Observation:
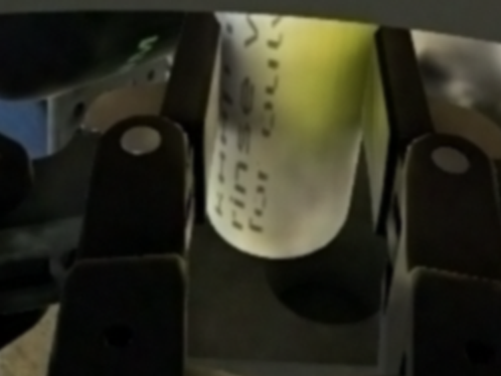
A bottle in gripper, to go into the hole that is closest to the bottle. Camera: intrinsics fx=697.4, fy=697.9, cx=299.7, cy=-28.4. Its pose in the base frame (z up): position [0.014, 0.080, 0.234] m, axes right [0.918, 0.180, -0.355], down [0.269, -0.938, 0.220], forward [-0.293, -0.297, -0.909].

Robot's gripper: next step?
Swing the bottle's tail end 4° to the near side, pivoting on its leading end. Move the bottle 0.0141 m right and 0.0036 m to the far side. Then guide it straight in.
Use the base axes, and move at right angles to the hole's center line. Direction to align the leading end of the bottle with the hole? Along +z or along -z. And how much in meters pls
0.0072 m -z
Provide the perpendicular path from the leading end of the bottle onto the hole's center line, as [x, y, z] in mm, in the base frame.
[12.4, 2.2, -7.2]
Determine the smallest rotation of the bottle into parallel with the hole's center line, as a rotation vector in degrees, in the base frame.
[4, 0, -1]
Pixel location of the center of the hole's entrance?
(330, 263)
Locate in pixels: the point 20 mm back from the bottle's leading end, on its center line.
(281, 141)
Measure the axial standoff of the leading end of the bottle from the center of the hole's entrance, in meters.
0.0217
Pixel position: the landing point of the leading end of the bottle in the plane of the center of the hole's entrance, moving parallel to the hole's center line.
(271, 268)
